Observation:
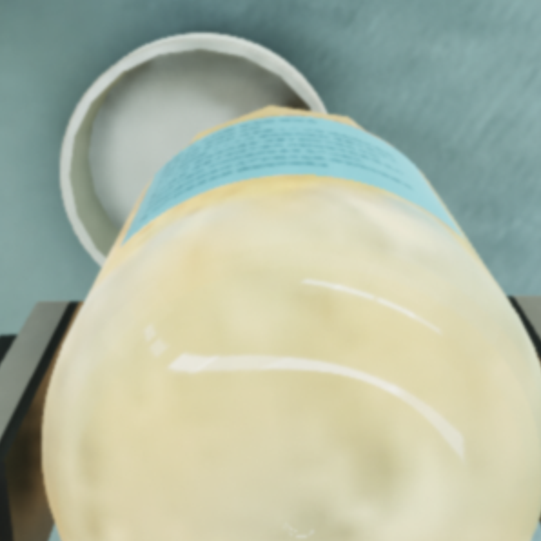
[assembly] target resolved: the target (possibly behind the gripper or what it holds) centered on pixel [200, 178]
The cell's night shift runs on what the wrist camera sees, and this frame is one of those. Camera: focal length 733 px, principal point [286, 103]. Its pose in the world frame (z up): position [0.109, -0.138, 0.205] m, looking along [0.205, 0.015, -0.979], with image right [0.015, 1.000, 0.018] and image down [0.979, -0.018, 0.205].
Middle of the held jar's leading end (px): [286, 246]
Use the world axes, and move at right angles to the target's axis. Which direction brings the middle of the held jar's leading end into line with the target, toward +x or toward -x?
-x
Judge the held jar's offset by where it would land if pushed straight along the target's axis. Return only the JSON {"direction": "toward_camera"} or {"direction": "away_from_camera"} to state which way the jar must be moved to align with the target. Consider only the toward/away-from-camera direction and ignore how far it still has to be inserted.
{"direction": "toward_camera"}
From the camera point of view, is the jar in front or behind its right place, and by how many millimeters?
Behind, 5.2 mm
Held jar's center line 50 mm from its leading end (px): [294, 380]
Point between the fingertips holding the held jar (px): [291, 349]
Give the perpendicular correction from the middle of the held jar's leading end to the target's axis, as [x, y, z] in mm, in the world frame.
[-8.3, -20.8, 0.0]
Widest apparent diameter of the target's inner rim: 261 px
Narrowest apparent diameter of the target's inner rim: 248 px
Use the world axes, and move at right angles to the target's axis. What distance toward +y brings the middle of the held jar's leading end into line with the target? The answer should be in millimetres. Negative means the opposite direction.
-20.8
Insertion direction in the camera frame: [-0.02, -0.20, 0.98]
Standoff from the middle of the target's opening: 24.4 mm
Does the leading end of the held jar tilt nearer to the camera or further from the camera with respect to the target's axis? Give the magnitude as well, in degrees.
0°
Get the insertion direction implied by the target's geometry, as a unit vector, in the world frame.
[0.00, 0.00, -1.00]
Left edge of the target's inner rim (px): [69, 162]
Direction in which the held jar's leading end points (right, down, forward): [-0.02, -0.21, 0.98]
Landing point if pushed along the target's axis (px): [285, 208]
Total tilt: 1°
